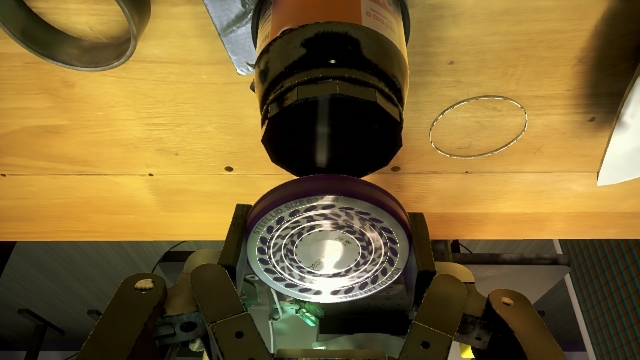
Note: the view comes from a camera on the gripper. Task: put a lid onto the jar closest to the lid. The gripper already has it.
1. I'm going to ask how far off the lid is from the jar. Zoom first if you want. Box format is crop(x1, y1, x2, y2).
crop(210, 60, 510, 360)
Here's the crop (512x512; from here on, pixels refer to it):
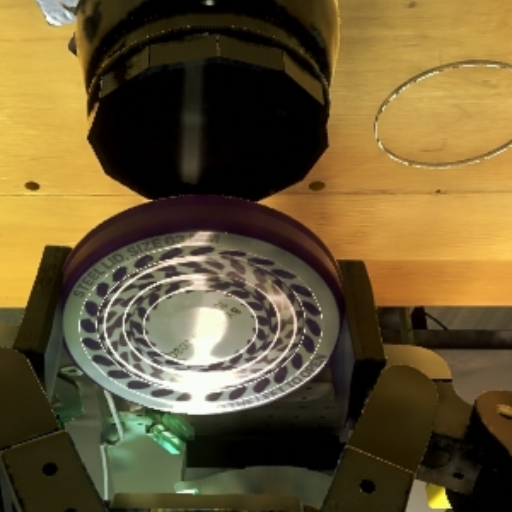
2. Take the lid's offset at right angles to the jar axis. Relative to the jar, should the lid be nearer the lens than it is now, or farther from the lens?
Nearer
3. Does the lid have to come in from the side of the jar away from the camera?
Yes
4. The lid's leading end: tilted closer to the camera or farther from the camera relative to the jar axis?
Farther
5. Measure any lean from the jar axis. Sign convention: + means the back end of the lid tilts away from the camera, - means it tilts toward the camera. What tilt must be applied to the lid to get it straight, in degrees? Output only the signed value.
+15
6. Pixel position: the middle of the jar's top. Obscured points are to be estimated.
[209, 142]
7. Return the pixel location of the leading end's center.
[200, 301]
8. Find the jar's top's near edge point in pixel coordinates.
[208, 56]
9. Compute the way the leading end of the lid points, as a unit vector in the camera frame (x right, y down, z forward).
[0.01, -0.65, 0.76]
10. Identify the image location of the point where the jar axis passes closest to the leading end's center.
[211, 276]
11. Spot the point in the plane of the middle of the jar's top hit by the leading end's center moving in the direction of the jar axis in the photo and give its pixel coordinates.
[199, 171]
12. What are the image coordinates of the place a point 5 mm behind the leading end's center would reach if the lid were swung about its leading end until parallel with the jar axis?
[200, 321]
